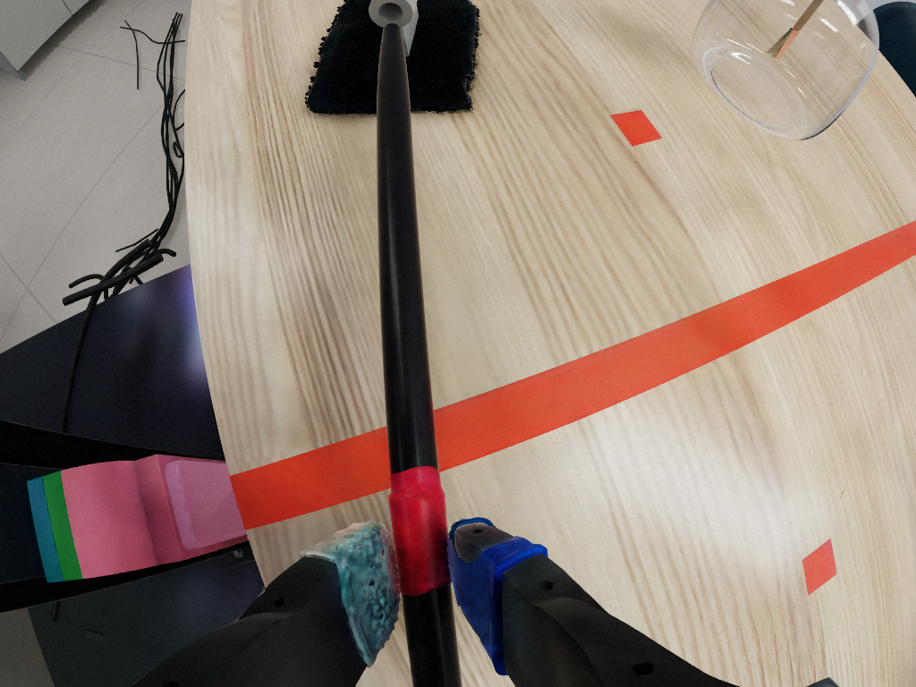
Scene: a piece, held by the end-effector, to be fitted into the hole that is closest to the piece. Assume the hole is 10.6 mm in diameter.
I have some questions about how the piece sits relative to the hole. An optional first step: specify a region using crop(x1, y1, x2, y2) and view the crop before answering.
crop(340, 0, 440, 100)
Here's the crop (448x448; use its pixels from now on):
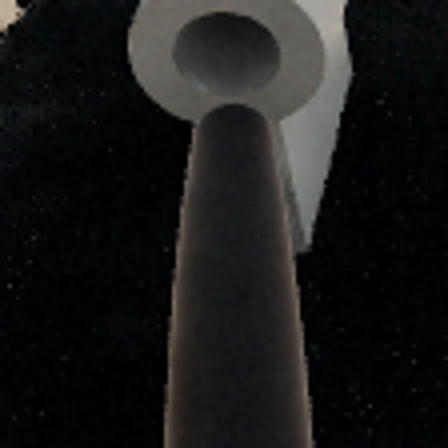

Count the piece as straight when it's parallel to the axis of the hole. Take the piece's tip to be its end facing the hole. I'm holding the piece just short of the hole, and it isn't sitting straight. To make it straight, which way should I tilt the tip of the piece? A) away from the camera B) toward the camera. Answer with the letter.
B

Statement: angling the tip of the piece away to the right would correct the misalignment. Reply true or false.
true

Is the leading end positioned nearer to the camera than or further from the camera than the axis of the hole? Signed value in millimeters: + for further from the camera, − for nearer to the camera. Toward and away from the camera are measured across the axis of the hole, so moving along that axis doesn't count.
1.8

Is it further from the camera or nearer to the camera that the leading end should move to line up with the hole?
nearer
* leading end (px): (232, 123)
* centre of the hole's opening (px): (226, 55)
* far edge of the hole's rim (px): (213, 94)
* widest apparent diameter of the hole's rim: 109 px
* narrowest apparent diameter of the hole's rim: 83 px
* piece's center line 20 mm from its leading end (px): (233, 236)
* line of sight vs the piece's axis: 32°
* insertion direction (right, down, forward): [0.08, -0.96, 0.27]
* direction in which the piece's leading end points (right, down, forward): [-0.10, -0.94, 0.31]
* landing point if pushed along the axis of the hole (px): (247, 75)
